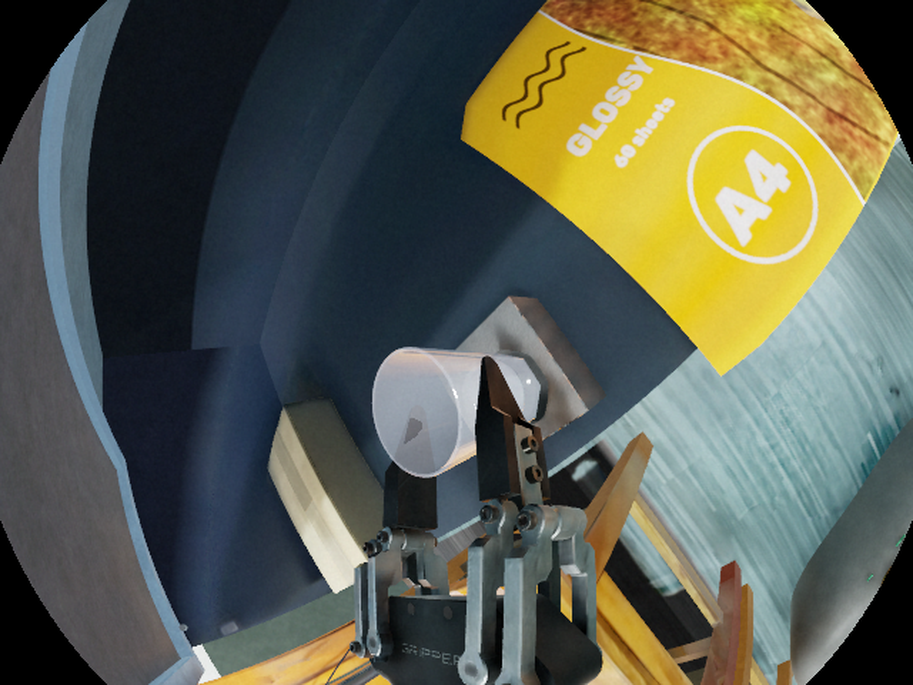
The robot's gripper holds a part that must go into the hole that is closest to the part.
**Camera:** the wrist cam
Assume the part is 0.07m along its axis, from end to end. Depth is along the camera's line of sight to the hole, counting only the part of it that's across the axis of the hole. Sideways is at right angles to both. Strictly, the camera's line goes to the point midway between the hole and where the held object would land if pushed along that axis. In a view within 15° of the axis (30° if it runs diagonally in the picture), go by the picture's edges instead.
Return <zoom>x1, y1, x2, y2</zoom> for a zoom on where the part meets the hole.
<zoom>390, 260, 630, 500</zoom>
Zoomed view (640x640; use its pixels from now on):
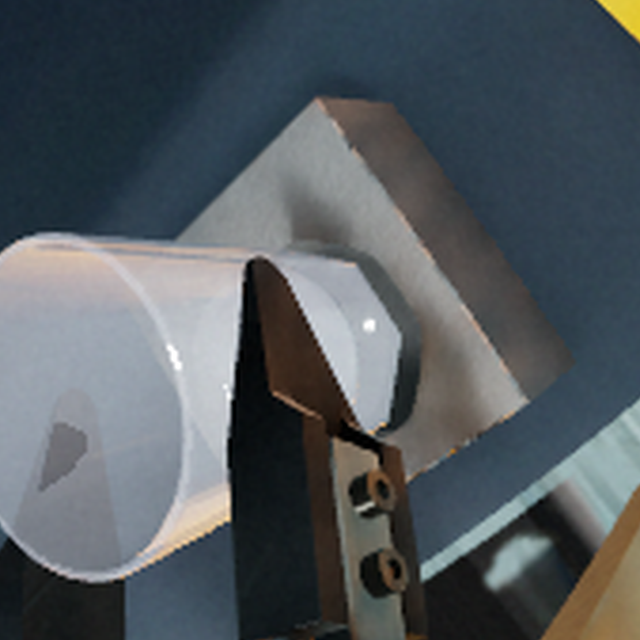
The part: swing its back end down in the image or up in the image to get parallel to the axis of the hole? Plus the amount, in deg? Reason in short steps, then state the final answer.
Leading end at (314, 353)
50 mm back along its center line: (147, 392)
If it were straight, that would be at (152, 411)
The difference has a component of 20.0 px up in the image
At about 6.27 px/mm, that's 20.0 / 6.27 = 3.2 mm
Its back end leans asin(3.2 / 50) = 4° that way, so its leading end points down in the image
=> 4° down
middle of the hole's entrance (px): (322, 350)
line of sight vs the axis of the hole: 33°
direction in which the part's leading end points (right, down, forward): [0.65, -0.01, 0.76]
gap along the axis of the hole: 3.5 mm
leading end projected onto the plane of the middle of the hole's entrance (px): (322, 350)
